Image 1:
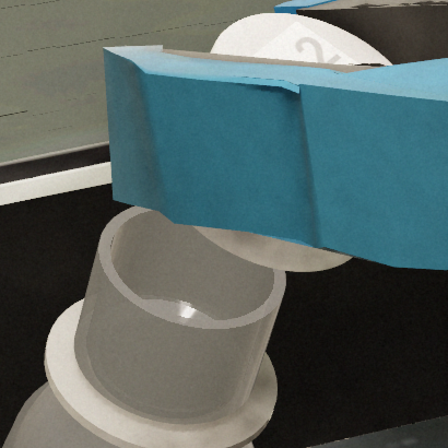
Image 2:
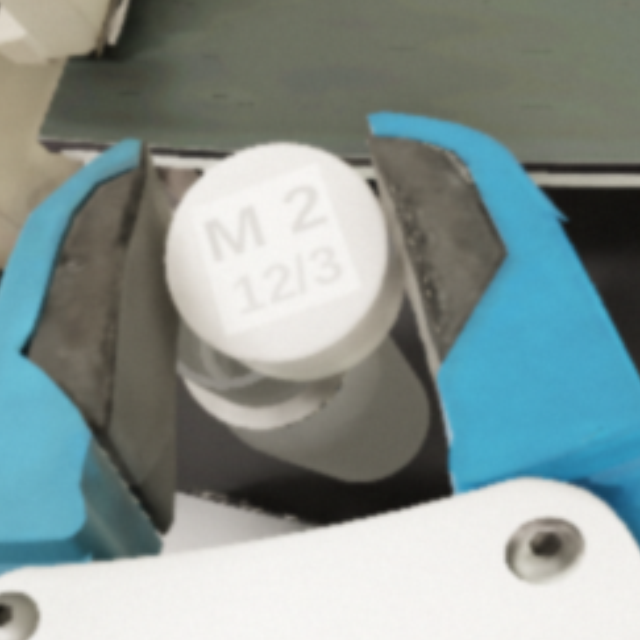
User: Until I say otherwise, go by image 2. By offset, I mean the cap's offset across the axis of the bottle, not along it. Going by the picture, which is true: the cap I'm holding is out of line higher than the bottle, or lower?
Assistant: higher
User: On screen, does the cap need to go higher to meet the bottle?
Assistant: No
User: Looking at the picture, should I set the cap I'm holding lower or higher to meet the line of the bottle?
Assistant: lower
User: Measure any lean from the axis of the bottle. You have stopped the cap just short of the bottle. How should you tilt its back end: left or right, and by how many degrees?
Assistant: Left, 3°
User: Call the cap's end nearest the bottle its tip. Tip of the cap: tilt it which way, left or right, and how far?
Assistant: 3° to the right
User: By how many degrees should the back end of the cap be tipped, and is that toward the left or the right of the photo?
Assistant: 3°, toward the left.
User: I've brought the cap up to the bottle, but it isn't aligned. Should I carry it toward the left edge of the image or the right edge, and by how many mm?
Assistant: The left edge, 18.6 mm
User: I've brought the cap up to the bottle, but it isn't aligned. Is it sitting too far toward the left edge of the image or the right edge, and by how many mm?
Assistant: The right edge, 18.6 mm
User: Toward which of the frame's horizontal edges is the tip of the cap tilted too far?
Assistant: Toward the top edge
